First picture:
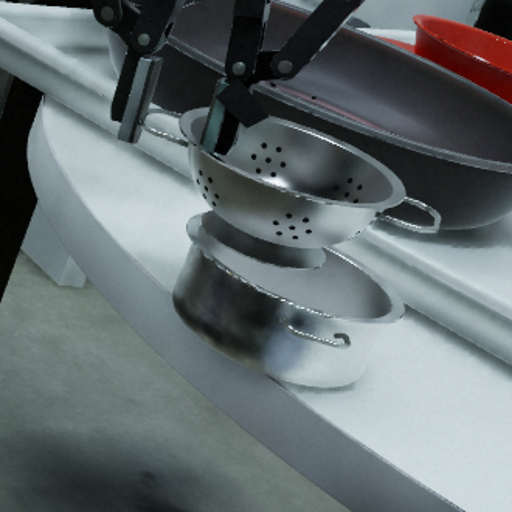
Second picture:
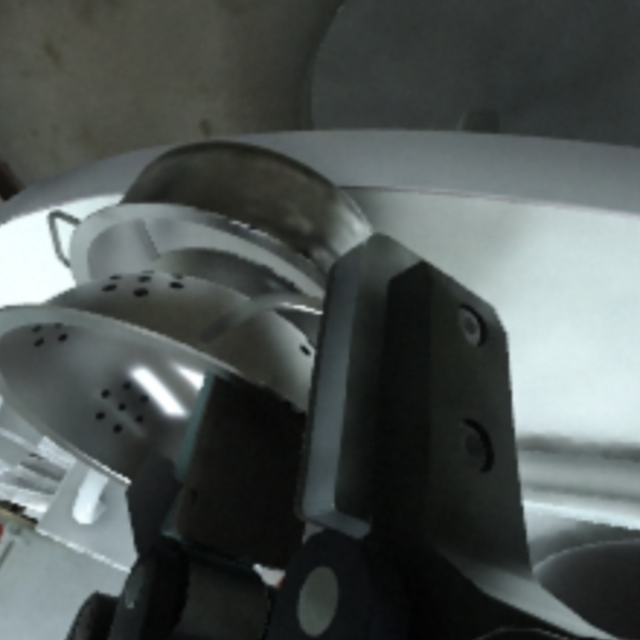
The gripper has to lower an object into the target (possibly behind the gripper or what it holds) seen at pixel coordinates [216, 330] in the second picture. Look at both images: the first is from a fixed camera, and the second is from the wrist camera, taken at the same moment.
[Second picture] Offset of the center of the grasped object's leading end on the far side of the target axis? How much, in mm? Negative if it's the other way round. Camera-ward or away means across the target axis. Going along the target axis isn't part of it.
-17
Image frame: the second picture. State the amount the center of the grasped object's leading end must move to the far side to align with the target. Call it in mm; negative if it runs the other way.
17
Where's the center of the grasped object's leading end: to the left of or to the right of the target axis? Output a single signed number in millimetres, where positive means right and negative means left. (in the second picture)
4
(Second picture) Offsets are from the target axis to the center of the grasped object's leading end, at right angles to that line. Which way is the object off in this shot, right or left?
It's off to the right.
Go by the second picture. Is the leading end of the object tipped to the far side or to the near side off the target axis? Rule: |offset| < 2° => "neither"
Far side
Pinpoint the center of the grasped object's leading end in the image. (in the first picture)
[262, 240]
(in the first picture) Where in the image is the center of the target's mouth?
[295, 265]
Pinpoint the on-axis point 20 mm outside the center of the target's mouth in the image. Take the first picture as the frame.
[313, 223]
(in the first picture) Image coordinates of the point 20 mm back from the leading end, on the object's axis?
[277, 198]
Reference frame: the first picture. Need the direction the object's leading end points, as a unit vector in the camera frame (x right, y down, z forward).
[-0.28, 0.90, 0.35]
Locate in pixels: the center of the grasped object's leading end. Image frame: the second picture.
[235, 324]
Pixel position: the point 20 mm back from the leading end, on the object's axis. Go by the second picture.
[206, 383]
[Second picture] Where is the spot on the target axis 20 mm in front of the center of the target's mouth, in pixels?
[190, 385]
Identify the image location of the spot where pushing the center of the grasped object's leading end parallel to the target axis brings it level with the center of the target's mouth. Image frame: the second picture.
[241, 311]
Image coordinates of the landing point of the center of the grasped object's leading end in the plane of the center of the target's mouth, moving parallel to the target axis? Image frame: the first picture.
[258, 249]
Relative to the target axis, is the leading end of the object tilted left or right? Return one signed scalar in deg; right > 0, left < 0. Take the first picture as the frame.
3
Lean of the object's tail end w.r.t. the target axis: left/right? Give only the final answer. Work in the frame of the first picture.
Left
